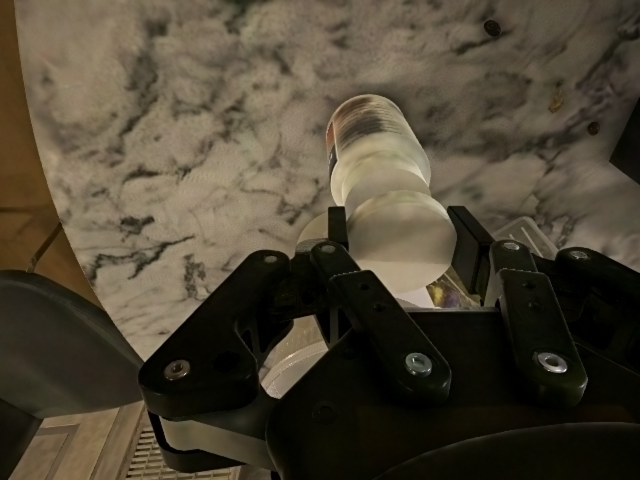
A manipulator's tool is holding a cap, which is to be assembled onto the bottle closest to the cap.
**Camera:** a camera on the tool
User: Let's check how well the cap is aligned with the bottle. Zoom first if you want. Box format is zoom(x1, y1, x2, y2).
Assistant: zoom(280, 120, 470, 310)
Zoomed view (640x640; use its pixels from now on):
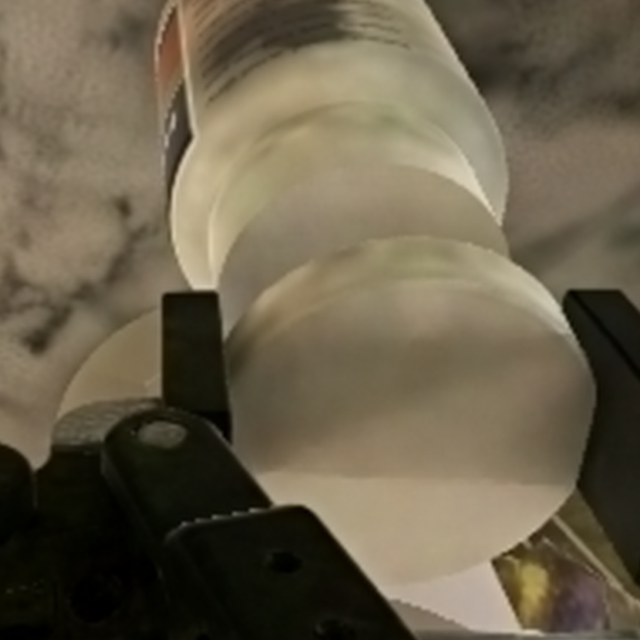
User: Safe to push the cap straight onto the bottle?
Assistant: No. Shift the cap 3 mm closer to the camera. Then slide it straight on.
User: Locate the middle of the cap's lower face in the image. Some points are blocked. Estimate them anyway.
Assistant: [389, 398]
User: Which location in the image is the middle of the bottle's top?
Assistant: [362, 297]
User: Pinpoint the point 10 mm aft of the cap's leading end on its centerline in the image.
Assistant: [403, 445]
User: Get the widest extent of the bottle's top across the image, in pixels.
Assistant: 301 px
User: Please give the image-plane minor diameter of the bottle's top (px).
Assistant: 242 px
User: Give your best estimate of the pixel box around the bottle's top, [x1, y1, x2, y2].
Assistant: [215, 162, 509, 414]
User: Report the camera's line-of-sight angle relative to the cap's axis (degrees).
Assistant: 37°
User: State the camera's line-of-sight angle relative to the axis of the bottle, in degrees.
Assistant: 34°
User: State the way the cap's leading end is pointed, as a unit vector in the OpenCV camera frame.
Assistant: [-0.01, -0.58, 0.82]
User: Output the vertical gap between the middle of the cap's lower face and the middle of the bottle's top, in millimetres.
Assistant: 20 mm
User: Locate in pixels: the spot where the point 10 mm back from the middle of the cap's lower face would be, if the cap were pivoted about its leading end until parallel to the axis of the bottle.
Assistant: [403, 446]
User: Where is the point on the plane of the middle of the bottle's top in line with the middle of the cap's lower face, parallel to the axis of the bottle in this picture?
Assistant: [365, 314]
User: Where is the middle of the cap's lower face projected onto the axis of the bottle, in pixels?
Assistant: [386, 379]
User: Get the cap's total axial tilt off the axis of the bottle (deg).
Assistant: 2°
